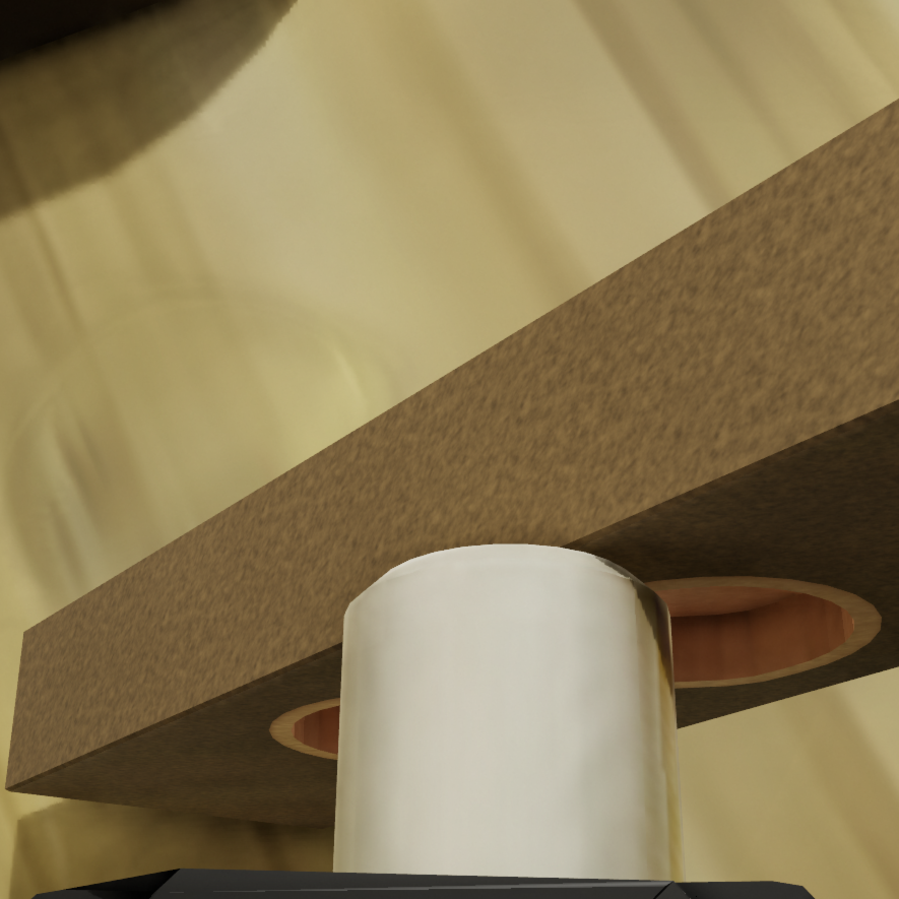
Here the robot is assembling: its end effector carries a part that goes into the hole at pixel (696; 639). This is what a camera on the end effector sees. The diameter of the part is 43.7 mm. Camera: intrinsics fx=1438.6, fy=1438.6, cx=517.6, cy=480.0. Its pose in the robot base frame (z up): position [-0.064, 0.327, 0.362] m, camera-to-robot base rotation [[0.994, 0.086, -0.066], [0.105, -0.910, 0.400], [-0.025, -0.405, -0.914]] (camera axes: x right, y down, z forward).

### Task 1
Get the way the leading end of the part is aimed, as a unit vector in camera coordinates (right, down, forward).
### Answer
[-0.01, -0.91, 0.42]

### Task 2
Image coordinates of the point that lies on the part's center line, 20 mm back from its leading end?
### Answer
(508,738)

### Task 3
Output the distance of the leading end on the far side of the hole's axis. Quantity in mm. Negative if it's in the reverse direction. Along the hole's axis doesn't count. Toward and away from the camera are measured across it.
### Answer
-28.8

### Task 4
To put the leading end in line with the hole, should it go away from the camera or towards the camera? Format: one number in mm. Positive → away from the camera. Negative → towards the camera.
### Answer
28.8

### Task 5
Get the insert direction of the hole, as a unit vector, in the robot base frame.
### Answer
[-0.13, 0.99, 0.00]

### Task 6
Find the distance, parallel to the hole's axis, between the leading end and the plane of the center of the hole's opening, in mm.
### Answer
1.4 mm

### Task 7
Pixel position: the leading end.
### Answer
(507,594)

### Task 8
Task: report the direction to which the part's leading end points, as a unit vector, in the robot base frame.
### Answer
[-0.12, 0.99, -0.02]

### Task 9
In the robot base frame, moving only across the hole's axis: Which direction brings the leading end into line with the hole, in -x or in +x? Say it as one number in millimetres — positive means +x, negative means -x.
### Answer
28.1

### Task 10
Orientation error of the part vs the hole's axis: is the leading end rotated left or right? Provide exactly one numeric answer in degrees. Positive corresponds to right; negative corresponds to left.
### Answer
0.7

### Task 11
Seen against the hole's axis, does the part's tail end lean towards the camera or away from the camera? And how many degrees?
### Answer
1.3° towards

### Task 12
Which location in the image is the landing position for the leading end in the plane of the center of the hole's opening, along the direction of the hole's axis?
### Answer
(507,585)

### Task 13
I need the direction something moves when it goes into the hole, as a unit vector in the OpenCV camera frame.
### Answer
[-0.02, -0.91, 0.41]

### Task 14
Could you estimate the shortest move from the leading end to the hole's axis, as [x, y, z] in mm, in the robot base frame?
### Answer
[28.1, 3.7, -27.5]

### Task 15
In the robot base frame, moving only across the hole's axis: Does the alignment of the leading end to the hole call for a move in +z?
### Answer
No
